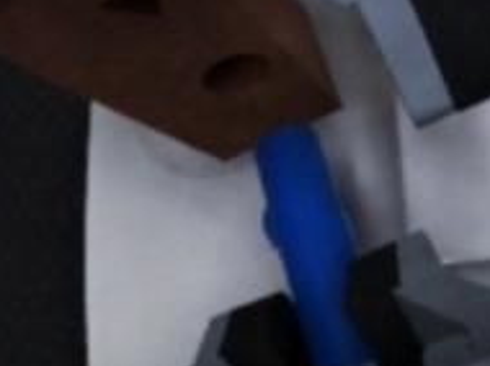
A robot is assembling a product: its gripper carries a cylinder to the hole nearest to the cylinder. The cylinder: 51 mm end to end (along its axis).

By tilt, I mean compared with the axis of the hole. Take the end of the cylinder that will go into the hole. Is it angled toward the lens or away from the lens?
Away from the lens
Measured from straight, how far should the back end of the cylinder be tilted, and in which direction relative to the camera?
11.0°, away from the camera
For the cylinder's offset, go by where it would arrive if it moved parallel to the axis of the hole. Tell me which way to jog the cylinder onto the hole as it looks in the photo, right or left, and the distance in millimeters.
Left, 6 millimeters
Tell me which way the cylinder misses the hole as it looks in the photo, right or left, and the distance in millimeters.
Right, 6 millimeters
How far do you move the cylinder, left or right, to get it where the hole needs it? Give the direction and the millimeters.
6 mm left
